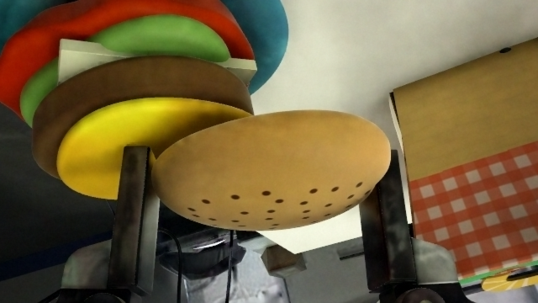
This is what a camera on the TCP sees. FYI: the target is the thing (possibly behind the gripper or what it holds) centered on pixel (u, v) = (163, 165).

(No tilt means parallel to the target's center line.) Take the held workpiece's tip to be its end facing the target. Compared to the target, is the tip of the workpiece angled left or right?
Right.
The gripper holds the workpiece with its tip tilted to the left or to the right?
The tip is tilted to the right.
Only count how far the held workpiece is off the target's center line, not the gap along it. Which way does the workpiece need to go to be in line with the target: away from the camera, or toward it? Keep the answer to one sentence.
It needs to go away from the camera.
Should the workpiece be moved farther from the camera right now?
Yes
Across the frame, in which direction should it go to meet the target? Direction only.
left
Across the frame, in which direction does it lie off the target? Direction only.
right
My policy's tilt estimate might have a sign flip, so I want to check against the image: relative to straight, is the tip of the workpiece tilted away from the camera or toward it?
The tip is tilted toward the camera.
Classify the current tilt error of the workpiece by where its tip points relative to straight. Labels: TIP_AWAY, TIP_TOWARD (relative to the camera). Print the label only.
TIP_TOWARD
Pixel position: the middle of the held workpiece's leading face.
[268, 151]
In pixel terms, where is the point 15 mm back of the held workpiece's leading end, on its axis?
[274, 199]
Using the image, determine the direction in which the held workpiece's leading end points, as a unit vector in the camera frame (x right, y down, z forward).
[-0.12, -0.93, 0.35]
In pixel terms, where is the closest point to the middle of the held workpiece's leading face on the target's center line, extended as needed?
[166, 182]
